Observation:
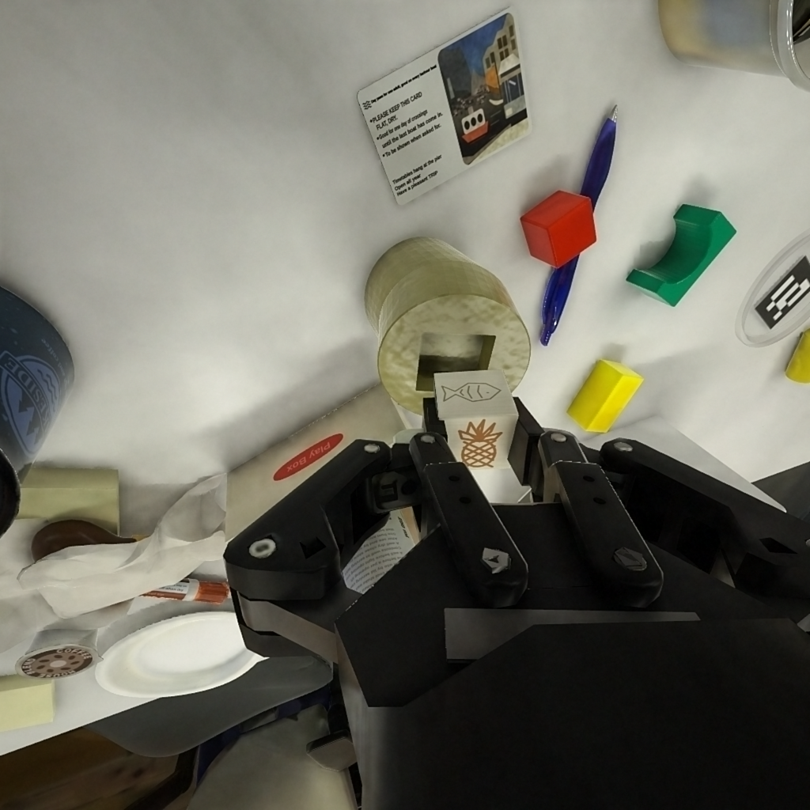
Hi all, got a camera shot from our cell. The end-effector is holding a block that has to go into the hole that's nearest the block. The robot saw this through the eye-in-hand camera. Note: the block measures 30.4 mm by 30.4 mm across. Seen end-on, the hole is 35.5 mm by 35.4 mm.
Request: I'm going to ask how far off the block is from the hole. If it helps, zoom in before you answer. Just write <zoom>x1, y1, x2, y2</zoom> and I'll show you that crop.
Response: <zoom>360, 300, 570, 510</zoom>
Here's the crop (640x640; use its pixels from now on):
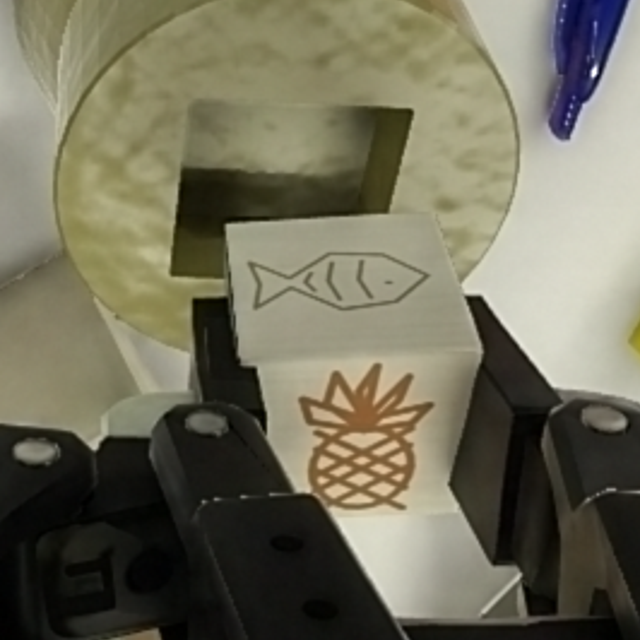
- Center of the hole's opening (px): [285, 197]
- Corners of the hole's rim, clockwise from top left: [188, 98], [415, 108], [370, 284], [168, 277]
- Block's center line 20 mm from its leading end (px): [344, 387]
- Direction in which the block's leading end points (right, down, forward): [-0.01, -0.62, 0.78]
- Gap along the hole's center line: 22.7 mm
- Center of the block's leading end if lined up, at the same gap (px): [303, 285]
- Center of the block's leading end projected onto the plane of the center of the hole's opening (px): [305, 209]
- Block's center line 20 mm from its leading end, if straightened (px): [346, 392]
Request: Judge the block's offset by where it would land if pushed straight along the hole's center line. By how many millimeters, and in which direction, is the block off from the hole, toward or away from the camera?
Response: 3.4 mm away from the camera
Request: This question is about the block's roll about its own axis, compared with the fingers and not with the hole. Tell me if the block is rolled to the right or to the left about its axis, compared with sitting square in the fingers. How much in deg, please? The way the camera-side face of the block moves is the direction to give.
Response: Left, 5°
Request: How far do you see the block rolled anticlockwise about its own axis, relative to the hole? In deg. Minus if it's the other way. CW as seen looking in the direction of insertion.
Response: 8
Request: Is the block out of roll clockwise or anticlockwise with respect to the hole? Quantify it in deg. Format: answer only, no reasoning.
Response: Anticlockwise, 8°
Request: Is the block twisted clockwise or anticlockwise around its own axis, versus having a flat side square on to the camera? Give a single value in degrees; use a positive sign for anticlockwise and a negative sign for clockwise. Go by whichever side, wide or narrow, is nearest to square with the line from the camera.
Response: -11
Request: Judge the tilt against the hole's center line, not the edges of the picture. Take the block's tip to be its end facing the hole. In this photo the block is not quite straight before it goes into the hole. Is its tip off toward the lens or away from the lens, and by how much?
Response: Away from the lens, 3°
